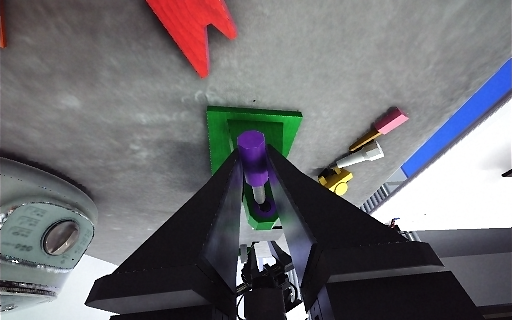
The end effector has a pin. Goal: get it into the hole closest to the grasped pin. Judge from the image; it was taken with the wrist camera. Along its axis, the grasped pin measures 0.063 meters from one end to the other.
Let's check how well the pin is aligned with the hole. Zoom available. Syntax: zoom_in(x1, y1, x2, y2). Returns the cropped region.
zoom_in(210, 140, 310, 240)
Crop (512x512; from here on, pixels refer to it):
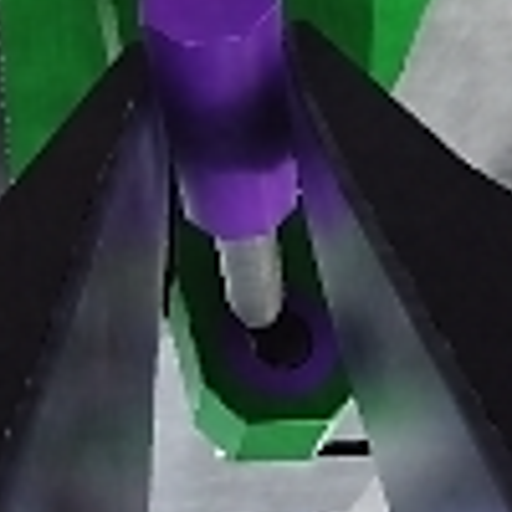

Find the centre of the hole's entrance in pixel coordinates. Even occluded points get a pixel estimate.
x=280, y=339

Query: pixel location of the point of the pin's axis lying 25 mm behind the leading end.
x=243, y=212

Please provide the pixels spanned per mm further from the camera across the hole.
6.0

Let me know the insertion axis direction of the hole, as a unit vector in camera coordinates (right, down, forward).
[-0.11, 0.63, 0.76]

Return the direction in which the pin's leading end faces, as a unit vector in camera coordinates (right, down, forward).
[0.10, 0.67, 0.74]

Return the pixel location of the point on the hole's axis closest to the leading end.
x=284, y=326

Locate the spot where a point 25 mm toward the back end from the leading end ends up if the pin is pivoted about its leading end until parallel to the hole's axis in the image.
x=283, y=219

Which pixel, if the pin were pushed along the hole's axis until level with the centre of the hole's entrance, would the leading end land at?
x=254, y=324

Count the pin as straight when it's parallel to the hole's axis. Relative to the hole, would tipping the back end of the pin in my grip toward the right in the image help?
Yes

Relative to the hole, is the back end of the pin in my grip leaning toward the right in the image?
No
